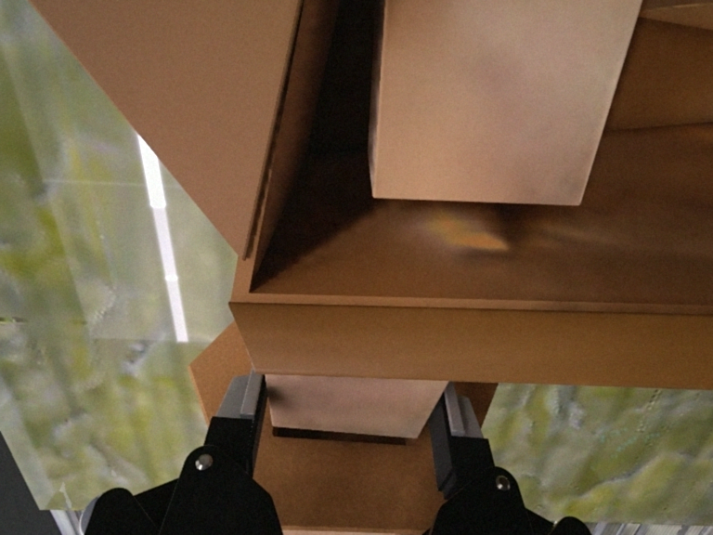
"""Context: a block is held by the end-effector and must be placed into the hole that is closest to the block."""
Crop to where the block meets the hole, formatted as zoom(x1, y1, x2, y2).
zoom(200, 250, 460, 510)
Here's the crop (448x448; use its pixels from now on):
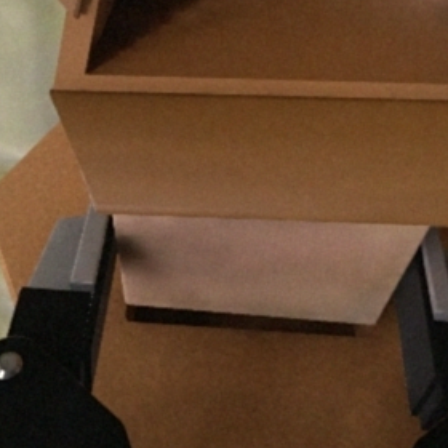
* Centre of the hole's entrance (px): (253,214)
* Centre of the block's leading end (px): (255,198)
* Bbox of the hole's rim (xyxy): [123, 113, 373, 337]
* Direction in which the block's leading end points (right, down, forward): [-0.11, 0.63, 0.77]
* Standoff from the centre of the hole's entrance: 8.5 mm
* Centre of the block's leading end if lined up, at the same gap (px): (255,198)
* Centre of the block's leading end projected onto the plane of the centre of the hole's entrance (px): (253,215)

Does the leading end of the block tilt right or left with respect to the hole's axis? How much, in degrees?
Left, 2 degrees

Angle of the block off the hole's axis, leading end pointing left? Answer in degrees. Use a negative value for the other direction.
2

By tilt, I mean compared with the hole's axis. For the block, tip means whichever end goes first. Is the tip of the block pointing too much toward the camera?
No

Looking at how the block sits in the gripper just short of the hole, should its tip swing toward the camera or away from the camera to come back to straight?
Its tip should swing 3° toward the camera.

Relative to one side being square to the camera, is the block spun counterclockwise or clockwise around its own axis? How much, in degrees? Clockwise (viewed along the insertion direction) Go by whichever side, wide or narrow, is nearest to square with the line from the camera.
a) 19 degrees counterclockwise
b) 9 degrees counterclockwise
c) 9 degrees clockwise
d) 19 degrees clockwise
b
